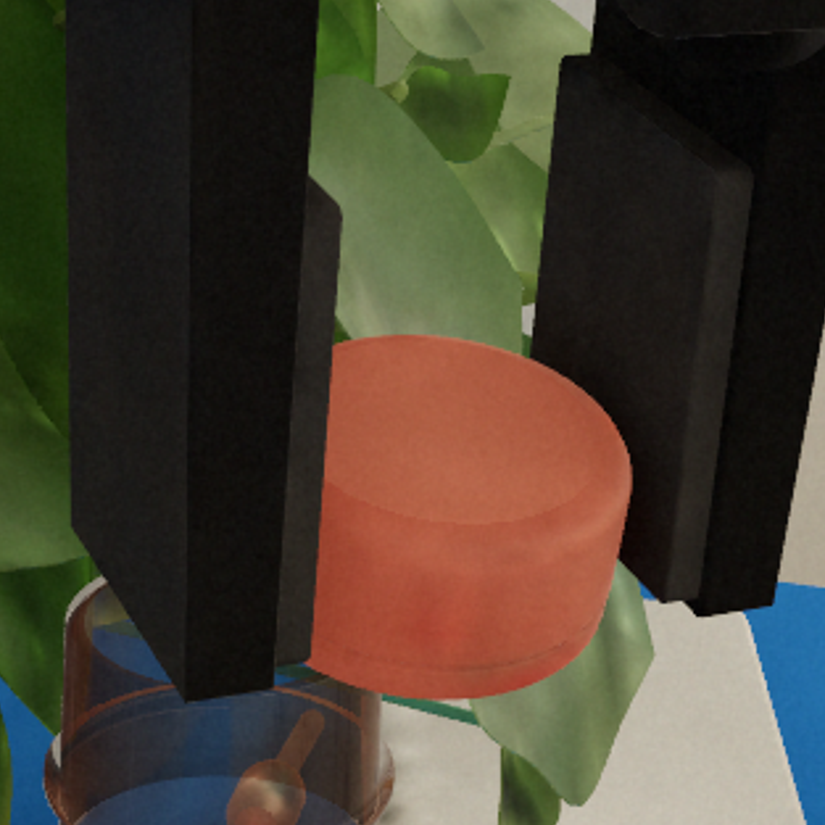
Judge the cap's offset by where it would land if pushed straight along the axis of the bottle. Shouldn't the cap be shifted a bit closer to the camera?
No

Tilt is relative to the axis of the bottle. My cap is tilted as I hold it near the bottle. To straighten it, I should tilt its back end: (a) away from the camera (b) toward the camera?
a

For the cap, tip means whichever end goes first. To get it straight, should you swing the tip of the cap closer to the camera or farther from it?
closer

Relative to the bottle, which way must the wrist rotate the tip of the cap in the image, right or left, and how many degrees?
Right, 4 degrees

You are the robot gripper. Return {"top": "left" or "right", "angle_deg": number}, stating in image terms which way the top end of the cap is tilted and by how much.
{"top": "right", "angle_deg": 4}

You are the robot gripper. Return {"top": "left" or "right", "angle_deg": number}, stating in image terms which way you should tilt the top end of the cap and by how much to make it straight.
{"top": "left", "angle_deg": 4}

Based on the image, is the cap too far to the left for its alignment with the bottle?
No

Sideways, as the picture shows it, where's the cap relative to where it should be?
Too far right

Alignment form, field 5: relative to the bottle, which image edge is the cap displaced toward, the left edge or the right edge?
Right edge
